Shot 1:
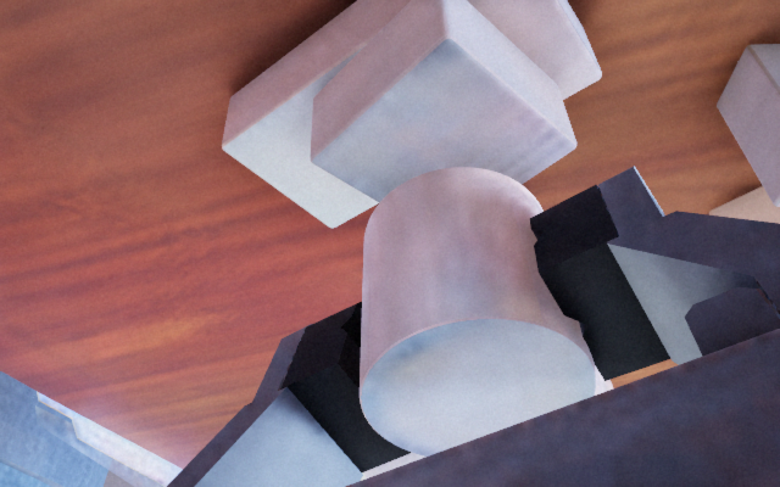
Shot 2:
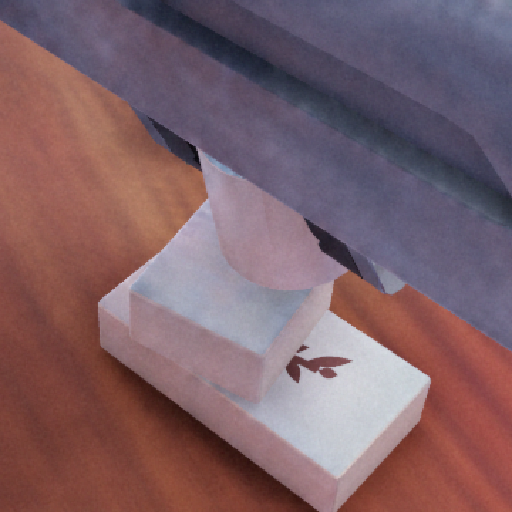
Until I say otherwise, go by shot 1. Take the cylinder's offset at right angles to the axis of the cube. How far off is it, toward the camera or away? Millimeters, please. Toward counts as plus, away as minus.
-11.6 mm

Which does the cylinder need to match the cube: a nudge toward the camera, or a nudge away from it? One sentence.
It needs a nudge toward the camera.

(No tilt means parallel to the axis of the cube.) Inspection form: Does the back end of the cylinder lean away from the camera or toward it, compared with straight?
The back end leans 11° toward the camera.
